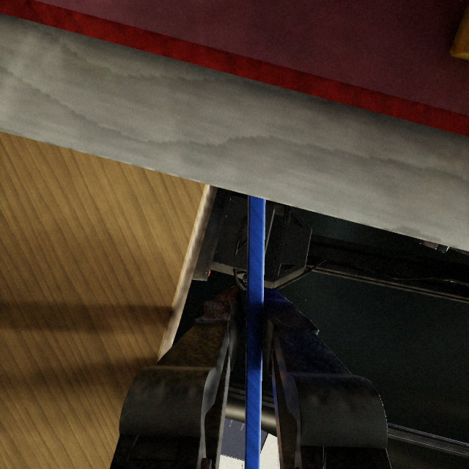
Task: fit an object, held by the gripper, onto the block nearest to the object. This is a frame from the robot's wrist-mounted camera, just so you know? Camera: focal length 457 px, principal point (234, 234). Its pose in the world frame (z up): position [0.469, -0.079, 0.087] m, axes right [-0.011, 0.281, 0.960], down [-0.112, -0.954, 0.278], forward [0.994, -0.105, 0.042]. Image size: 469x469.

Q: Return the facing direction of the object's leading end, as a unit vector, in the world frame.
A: [0.06, -0.27, -0.96]
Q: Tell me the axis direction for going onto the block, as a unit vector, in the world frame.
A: [0.00, 0.00, -1.00]
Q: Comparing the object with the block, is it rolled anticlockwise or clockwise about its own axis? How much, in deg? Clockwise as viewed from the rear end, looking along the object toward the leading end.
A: Clockwise, 1.7°
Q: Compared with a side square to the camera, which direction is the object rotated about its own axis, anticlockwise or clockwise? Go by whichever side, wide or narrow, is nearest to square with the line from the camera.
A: Anticlockwise
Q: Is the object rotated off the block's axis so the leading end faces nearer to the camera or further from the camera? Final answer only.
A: Further
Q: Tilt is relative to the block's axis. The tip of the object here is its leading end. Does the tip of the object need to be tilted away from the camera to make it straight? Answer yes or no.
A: no
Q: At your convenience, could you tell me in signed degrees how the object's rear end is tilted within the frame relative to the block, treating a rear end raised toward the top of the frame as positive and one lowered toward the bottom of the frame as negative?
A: +14.7°
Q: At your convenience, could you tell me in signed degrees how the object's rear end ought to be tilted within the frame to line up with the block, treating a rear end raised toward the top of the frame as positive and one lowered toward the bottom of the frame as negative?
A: -14.7°
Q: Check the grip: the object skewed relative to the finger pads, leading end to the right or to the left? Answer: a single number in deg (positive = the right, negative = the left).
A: -88.8
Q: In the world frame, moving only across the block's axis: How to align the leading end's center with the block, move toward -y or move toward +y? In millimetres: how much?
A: -y, 17 mm
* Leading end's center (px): (249, 262)
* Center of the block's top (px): (188, 280)
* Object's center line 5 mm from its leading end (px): (258, 262)
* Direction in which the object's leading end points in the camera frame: [-1.00, -0.02, 0.04]
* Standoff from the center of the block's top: 29 mm
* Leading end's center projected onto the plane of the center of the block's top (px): (197, 247)
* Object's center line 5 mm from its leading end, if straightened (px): (258, 265)
